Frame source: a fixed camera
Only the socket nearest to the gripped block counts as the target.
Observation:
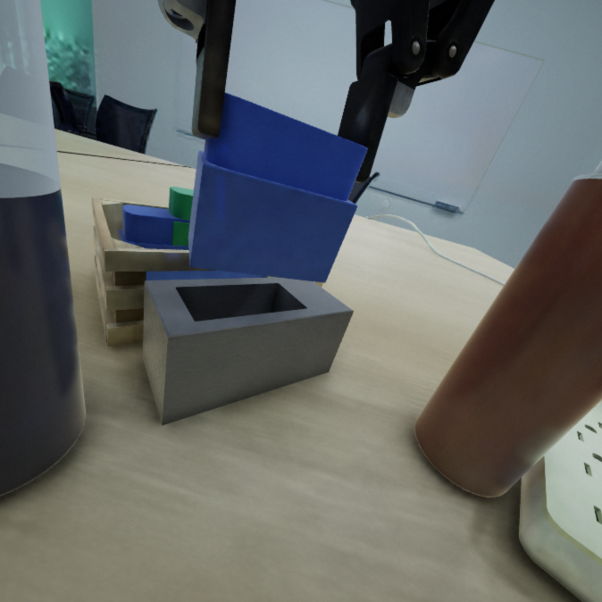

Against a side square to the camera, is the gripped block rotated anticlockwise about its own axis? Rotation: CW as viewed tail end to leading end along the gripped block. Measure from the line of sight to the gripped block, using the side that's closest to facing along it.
yes
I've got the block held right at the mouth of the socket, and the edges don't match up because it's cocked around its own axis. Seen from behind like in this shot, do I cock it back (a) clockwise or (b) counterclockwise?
b
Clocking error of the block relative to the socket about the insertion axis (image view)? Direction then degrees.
CW 15 deg
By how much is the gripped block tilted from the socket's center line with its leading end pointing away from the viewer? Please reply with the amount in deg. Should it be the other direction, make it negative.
4
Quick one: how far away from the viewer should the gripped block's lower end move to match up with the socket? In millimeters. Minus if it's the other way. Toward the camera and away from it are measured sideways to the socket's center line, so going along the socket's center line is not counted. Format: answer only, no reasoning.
5
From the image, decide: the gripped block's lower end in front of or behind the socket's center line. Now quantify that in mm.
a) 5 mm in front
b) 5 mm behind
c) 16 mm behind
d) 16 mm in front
a
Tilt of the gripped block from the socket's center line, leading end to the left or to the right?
left
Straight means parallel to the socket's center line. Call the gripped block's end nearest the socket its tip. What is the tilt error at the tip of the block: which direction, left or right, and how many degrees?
Left, 3°
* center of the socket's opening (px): [245, 298]
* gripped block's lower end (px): [257, 259]
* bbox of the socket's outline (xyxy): [175, 283, 307, 321]
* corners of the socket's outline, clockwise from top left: [175, 287], [278, 283], [307, 308], [194, 321]
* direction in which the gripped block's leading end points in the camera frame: [-0.29, 0.82, 0.49]
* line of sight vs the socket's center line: 63 degrees
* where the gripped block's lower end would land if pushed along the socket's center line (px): [248, 303]
